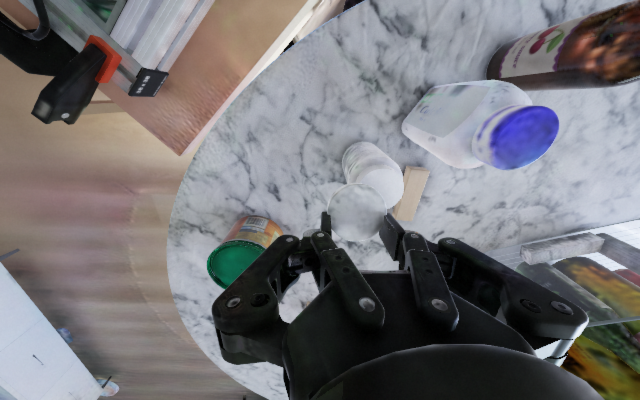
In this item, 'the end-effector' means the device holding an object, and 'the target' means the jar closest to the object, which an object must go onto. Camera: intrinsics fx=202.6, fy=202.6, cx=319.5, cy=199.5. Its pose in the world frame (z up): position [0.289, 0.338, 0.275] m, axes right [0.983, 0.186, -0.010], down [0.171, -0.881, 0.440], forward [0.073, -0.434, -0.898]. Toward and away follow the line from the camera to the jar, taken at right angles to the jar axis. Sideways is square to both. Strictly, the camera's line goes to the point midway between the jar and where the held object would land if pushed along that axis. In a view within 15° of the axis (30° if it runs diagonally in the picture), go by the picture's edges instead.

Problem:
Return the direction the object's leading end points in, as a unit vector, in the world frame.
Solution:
[0.04, -0.31, -0.95]
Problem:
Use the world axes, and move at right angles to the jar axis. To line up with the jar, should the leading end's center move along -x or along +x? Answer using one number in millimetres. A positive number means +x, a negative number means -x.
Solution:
21.3
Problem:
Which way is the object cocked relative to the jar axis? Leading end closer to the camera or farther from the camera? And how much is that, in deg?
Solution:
farther, 16 degrees
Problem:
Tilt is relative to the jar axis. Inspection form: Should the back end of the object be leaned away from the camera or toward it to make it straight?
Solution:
The back end should be leaned 16° away from the camera.
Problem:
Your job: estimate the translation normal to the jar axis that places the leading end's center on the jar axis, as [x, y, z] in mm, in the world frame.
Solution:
[21.3, 16.1, 0.0]
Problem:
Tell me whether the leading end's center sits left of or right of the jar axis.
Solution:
left
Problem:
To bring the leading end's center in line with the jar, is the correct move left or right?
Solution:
right
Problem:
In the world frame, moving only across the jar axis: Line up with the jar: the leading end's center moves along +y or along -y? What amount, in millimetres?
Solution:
+y, 16.1 mm
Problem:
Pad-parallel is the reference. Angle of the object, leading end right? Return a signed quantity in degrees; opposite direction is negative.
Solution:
0
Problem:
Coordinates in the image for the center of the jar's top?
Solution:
[380, 190]
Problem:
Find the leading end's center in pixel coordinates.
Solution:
[354, 210]
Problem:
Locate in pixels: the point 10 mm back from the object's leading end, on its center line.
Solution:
[356, 212]
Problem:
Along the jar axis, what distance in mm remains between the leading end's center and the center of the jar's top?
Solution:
13.8 mm
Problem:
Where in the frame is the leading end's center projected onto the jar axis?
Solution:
[384, 197]
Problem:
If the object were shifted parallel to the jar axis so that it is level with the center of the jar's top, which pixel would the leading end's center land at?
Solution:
[352, 202]
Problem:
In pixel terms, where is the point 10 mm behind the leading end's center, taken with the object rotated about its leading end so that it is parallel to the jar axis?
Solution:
[356, 216]
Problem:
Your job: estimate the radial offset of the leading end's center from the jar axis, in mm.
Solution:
26.7 mm
